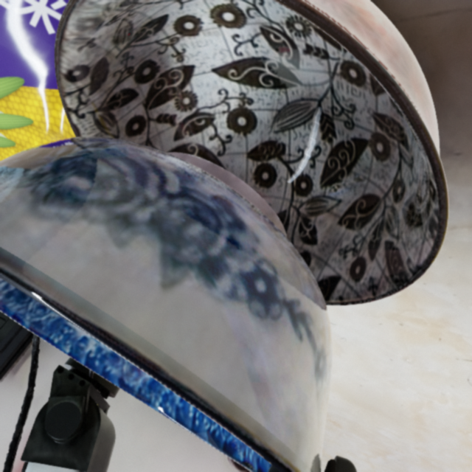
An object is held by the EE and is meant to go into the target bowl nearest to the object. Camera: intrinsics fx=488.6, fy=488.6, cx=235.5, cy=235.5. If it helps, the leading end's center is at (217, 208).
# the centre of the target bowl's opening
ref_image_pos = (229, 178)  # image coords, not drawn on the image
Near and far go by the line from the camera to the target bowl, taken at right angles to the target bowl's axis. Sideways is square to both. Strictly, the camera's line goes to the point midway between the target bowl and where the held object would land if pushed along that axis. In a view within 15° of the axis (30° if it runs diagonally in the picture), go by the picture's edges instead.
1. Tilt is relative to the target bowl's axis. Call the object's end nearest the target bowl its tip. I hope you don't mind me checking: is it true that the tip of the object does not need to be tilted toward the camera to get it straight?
Yes

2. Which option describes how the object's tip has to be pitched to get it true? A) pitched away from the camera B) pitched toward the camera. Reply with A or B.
A

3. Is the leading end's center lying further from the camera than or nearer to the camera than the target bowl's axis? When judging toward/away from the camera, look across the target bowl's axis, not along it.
further
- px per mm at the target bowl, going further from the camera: 2.0
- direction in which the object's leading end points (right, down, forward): [0.50, -0.77, 0.40]
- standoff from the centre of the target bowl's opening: 4.1 mm
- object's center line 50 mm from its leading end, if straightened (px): (119, 350)
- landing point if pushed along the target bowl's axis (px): (224, 199)
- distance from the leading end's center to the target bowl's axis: 11.1 mm
